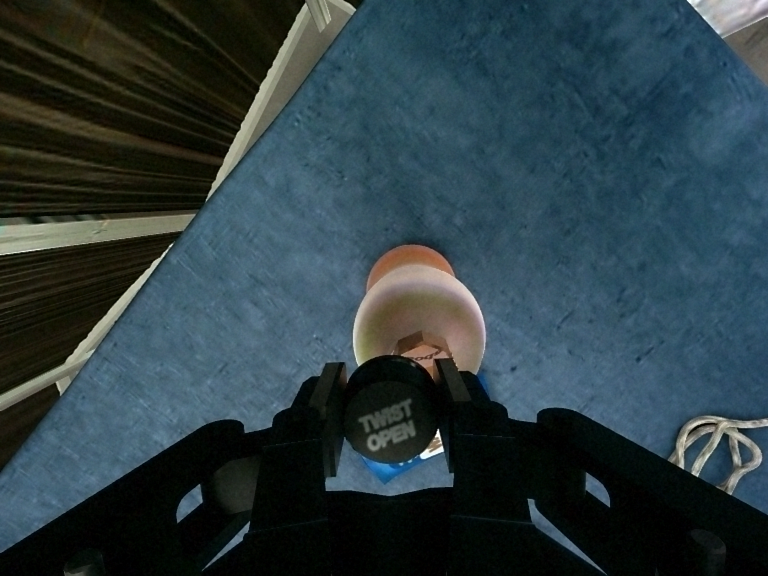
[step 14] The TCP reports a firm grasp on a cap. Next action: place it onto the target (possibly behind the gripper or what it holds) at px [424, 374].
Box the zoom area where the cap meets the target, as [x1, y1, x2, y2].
[270, 250, 530, 510]
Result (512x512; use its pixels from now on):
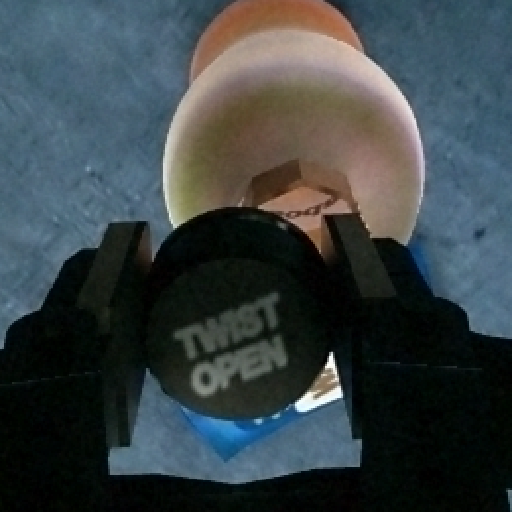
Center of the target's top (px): (304, 245)
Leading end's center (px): (238, 291)
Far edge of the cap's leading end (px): (246, 372)
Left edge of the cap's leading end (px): (147, 299)
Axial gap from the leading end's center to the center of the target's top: 15.0 mm
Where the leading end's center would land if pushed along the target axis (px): (238, 257)
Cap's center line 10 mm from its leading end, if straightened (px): (238, 318)
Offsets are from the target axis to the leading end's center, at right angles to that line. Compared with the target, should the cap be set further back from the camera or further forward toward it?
Further forward
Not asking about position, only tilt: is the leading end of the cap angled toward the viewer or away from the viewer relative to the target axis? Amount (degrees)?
1.3 degrees toward
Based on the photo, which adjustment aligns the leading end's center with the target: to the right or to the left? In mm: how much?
13.3 mm right
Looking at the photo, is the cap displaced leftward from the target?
Yes
